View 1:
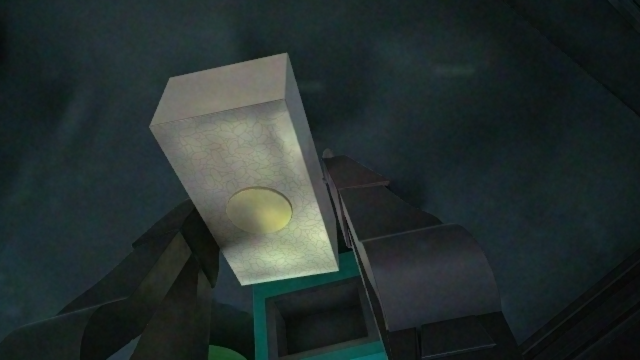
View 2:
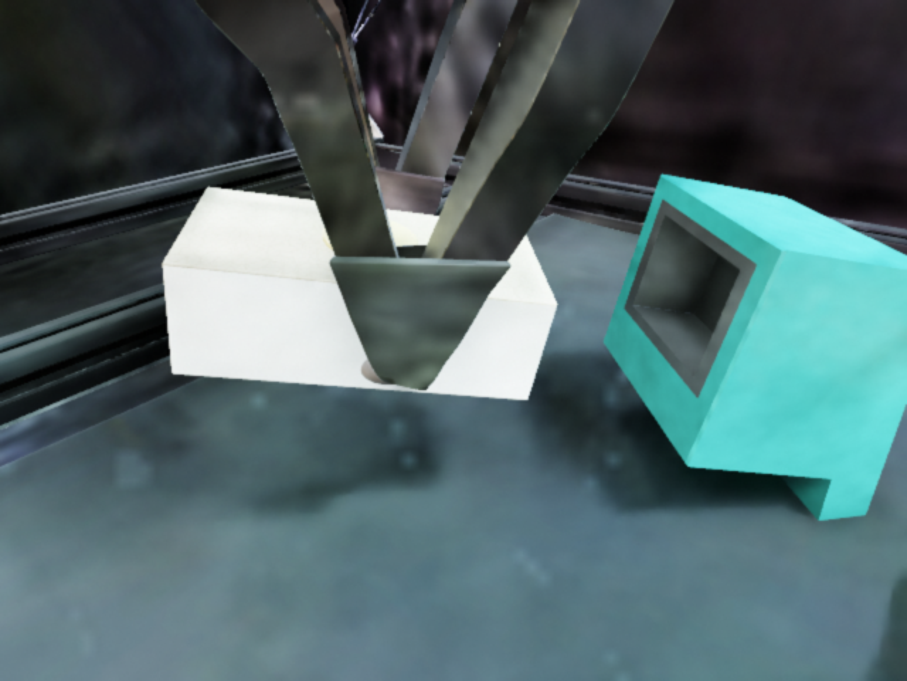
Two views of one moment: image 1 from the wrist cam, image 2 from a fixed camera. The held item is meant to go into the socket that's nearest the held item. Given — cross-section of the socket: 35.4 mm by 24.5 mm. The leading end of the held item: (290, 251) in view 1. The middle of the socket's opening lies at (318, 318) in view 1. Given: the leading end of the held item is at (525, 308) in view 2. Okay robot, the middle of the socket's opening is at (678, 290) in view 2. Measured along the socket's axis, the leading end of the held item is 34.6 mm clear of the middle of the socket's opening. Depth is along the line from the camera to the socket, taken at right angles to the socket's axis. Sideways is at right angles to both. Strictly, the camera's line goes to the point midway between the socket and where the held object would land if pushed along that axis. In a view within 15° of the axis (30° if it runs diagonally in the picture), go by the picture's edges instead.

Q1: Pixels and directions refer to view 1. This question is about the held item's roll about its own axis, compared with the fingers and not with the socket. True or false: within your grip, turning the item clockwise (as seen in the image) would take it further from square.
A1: True

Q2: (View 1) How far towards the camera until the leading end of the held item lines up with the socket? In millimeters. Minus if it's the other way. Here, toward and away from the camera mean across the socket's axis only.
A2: 8.8

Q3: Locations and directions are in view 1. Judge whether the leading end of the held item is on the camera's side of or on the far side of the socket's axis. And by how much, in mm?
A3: 8.8 mm to the far side

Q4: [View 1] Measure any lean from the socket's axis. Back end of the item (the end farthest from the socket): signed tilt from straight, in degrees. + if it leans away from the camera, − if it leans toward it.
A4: 2°

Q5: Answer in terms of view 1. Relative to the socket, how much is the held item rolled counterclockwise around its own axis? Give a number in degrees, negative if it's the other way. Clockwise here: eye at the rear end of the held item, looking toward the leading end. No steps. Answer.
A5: -6

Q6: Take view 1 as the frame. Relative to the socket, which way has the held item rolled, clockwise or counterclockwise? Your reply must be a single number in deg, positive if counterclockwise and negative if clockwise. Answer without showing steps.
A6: -6
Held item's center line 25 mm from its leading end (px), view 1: (270, 204)
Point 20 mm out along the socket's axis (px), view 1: (307, 291)
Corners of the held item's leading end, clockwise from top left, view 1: (247, 233), (335, 219), (339, 271), (241, 286)
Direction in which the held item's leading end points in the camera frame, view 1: [0.21, 0.71, 0.67]
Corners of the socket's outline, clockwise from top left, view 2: (665, 214), (740, 270), (693, 377), (632, 305)
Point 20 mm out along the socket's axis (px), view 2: (596, 278)
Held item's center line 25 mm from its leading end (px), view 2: (412, 297)
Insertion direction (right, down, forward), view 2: [0.97, 0.12, 0.20]
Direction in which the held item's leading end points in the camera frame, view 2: [0.98, 0.09, 0.18]
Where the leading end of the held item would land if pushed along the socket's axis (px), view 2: (668, 327)
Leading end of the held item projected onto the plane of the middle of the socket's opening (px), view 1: (311, 300)

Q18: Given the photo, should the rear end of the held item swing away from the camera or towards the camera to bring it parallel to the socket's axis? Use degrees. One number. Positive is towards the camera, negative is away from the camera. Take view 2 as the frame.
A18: 1
